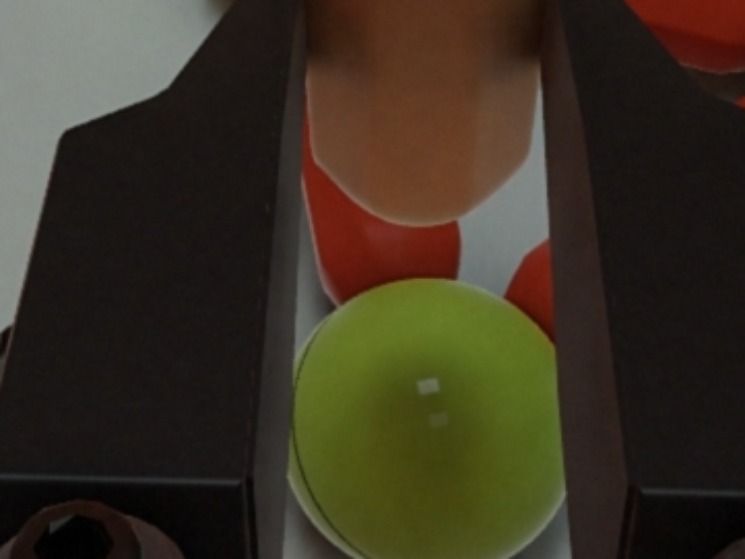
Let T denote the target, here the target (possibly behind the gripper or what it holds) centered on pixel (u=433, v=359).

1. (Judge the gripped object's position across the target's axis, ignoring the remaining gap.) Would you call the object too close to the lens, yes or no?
Yes
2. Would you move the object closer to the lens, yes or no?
No
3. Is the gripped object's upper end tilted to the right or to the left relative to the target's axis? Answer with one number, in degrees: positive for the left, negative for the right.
0.8
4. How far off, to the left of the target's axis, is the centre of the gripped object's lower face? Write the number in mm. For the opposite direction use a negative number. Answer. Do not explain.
2.2
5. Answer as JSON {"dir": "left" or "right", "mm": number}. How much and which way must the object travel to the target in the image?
{"dir": "right", "mm": 2.2}
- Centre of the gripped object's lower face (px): (414, 314)
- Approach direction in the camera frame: [0.07, 0.53, 0.85]
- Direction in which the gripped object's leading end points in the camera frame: [0.08, 0.53, 0.84]
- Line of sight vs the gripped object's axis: 28.7 deg
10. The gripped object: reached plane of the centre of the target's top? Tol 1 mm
No
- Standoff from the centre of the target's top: 16.3 mm
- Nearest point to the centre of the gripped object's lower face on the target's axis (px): (438, 283)
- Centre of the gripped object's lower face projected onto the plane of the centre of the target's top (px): (410, 388)
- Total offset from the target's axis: 4.3 mm
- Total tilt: 0.8 deg
